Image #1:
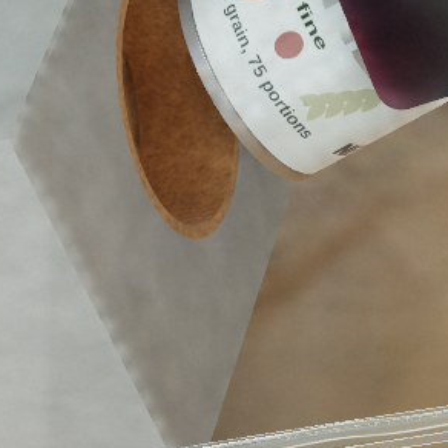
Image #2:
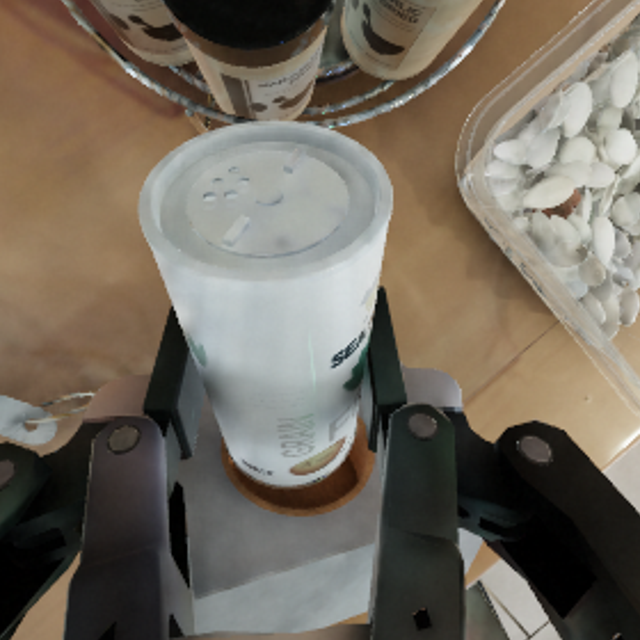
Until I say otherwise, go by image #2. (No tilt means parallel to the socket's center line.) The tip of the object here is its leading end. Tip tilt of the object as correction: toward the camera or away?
As correction, the tip should be tilted 18.7° toward the camera.
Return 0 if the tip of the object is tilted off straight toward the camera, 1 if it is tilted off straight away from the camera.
1
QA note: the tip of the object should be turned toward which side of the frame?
Left
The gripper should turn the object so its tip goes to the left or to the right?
So the tip goes to the left.
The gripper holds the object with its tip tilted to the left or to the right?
The tip is tilted to the right.
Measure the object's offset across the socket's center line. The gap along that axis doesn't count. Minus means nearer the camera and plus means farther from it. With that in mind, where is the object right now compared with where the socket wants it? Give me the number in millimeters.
-1 mm
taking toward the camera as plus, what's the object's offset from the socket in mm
+1 mm
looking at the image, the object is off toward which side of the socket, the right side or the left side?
the left side
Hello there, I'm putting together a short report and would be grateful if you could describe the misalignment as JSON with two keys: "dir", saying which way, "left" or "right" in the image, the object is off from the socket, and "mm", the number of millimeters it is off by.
{"dir": "left", "mm": 4}
